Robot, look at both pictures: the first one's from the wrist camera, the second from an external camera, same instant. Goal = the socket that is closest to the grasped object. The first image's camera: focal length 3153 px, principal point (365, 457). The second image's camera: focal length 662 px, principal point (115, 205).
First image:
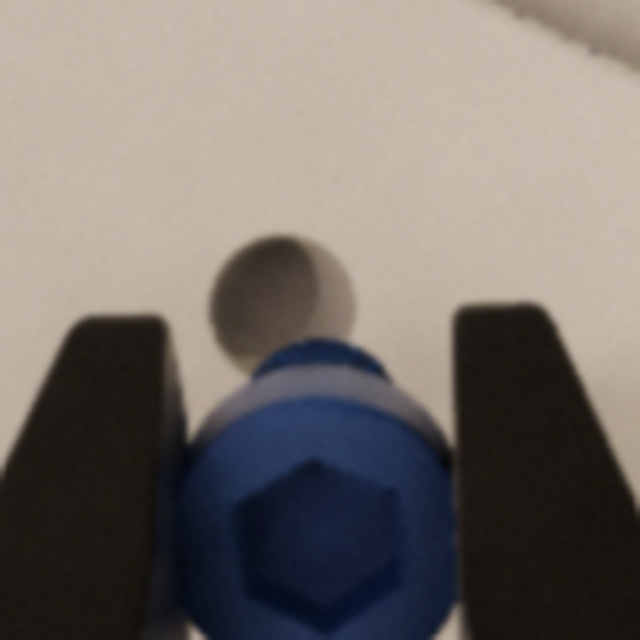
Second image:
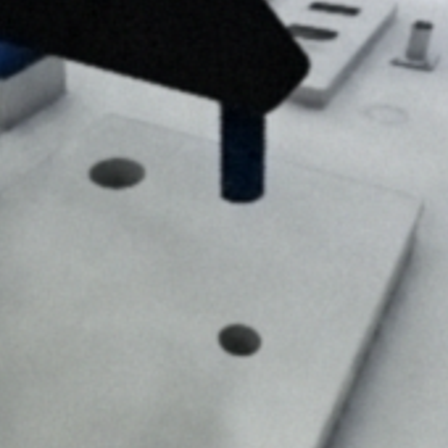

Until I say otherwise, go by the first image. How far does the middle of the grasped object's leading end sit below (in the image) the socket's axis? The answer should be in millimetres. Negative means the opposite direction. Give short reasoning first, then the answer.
Leading end at (321, 416), socket at (282, 309)
Gap along the axis ≈ 35.3 mm
Pushed straight in, it lands at (228, 346)
Its miss has a component of 36.9 px toward the bottom of the picture
Scale that way ≈ 16.2 px/mm
Offset = 36.9 / 16.2 = 2.3 mm
So: +2.3
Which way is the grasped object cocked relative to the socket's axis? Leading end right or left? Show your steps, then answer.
Leading end at (321, 416)
20 mm back along its center line: (319, 504)
If it were straight, that would be at (393, 471)
The difference has a component of 72.7 px left
At about 22.22 px/mm, that's 72.7 / 22.22 = 3.3 mm
Its tail end leans asin(3.3 / 20) = 9° that way, so its leading end points right
So: right
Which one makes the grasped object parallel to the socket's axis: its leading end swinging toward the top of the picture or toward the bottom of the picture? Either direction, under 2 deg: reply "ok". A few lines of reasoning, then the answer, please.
Leading end at (321, 416)
20 mm back along its center line: (319, 504)
If it were straight, that would be at (393, 471)
The difference has a component of 32.8 px toward the bottom of the picture
At about 22.31 px/mm, that's 32.8 / 22.31 = 1.5 mm
Its tail end leans asin(1.5 / 20) = 4° that way, so its leading end points toward the top of the picture
So: down
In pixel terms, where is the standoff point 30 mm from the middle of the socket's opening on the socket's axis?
(368, 359)
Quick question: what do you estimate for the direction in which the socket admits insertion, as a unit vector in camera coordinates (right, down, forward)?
[-0.17, -0.13, 0.98]
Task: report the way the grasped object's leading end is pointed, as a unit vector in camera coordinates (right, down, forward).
[-0.01, -0.21, 0.98]
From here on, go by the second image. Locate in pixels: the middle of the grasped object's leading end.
(242, 194)
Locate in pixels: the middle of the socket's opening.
(239, 339)
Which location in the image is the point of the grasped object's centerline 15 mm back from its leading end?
(242, 118)
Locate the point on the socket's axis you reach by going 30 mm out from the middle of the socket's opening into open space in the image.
(252, 228)
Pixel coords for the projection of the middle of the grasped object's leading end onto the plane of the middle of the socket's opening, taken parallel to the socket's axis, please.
(228, 327)
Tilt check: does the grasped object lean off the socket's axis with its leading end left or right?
right
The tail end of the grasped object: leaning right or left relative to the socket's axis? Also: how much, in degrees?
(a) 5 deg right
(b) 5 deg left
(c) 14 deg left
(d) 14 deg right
b
